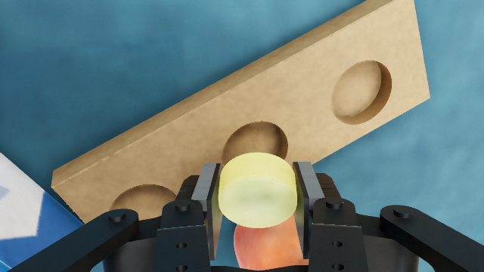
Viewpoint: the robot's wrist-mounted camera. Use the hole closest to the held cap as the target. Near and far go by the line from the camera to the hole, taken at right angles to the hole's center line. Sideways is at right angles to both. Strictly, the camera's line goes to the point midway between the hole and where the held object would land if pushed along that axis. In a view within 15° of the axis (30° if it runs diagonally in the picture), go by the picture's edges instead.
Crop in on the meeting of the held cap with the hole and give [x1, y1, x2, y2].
[150, 80, 340, 270]
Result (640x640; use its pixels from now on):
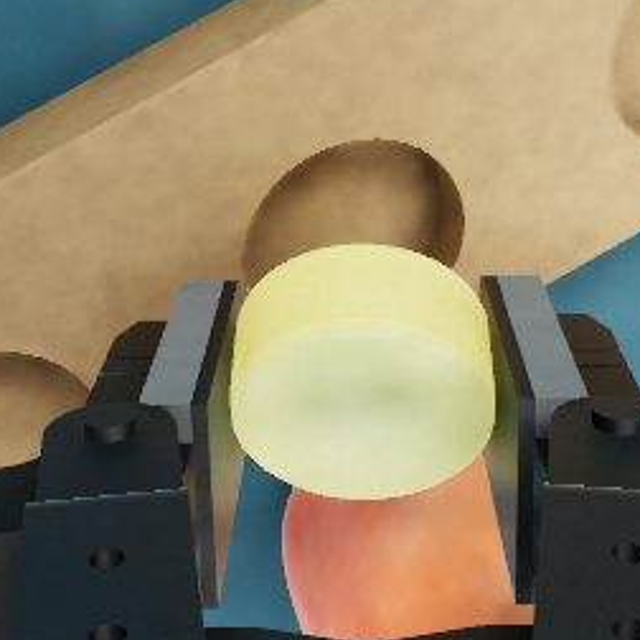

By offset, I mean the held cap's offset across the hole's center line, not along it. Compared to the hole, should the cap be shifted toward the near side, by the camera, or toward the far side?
Toward the far side, 3.2 mm.

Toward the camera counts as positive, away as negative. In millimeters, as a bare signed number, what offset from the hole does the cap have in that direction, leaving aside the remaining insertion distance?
3.2

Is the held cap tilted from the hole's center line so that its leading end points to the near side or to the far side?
Near side

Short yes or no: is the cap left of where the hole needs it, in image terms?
Yes

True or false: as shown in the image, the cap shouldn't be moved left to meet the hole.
True

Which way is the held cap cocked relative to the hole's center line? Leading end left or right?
Right

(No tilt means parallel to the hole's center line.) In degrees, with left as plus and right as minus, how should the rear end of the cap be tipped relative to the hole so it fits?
-23.1°

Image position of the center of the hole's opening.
(355, 245)

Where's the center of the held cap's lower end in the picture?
(362, 330)

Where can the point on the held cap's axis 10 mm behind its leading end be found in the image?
(362, 396)

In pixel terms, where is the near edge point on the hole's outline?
(301, 161)

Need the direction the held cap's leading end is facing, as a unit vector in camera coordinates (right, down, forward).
[0.03, -0.65, 0.76]

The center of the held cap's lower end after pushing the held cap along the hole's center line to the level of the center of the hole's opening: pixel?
(312, 250)
